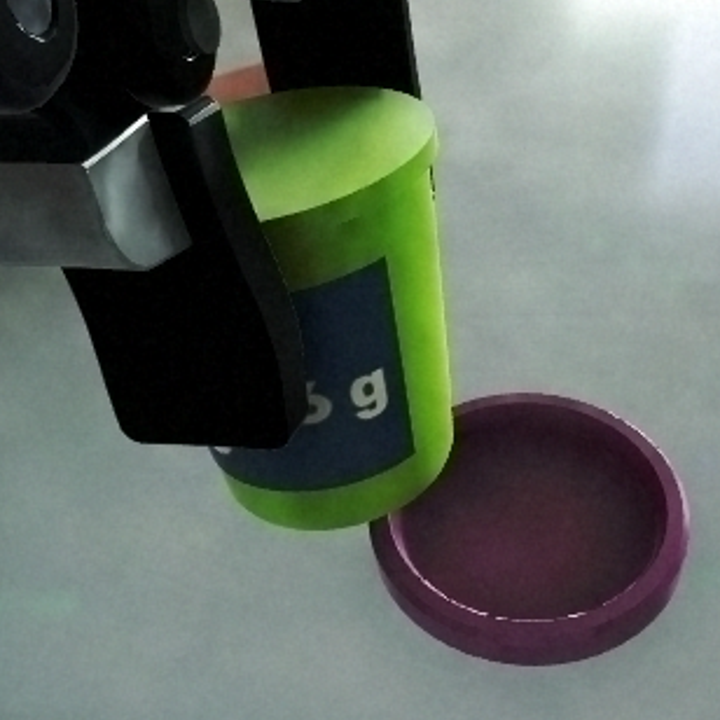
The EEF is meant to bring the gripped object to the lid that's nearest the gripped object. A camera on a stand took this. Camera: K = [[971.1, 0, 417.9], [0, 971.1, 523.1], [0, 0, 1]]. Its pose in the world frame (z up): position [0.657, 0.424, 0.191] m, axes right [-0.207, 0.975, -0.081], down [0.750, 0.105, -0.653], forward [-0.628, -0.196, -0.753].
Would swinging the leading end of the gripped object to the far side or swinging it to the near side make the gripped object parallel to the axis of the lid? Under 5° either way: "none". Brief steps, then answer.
Leading end at (340, 453)
30 mm back along its center line: (293, 274)
If it were straight, that would be at (307, 291)
The difference has a component of 21.2 px to the far side
At about 4.43 px/mm, that's 21.2 / 4.43 = 4.8 mm
Its upper end leans asin(4.8 / 30) = 9° that way, so its leading end points to the near side
=> Far side
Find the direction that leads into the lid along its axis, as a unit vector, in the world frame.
[0.00, 0.00, -1.00]
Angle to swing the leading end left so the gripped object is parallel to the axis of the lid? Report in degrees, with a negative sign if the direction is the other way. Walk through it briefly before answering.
Leading end at (340, 453)
30 mm back along its center line: (293, 274)
If it were straight, that would be at (307, 291)
The difference has a component of 15.8 px left
At about 7.52 px/mm, that's 15.8 / 7.52 = 2.1 mm
Its upper end leans asin(2.1 / 30) = 4° that way, so its leading end points right
=> 4
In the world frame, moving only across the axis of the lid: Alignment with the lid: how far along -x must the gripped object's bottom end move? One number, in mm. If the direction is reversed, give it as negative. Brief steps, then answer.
Move right ≈ 27.5 mm, along [-0.27, 0.96, 0.00]
Move to the far side ≈ -9.4 mm, along [-0.96, -0.27, 0.00]
x: 27.5 × -0.27 + -9.4 × -0.96 = 1.6 mm
=> -1.6
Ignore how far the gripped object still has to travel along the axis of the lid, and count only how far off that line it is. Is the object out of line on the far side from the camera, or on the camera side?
On the far side from the camera, 9.4 mm.
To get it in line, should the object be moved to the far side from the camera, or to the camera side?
To the camera side, 9.4 mm.
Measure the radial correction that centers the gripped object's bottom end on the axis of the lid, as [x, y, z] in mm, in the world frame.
[1.6, 29.0, 0.0]
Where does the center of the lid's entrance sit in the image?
(526, 501)
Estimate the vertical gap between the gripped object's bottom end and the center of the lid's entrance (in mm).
4.9
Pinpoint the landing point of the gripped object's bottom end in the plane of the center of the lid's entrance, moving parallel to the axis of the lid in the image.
(344, 475)
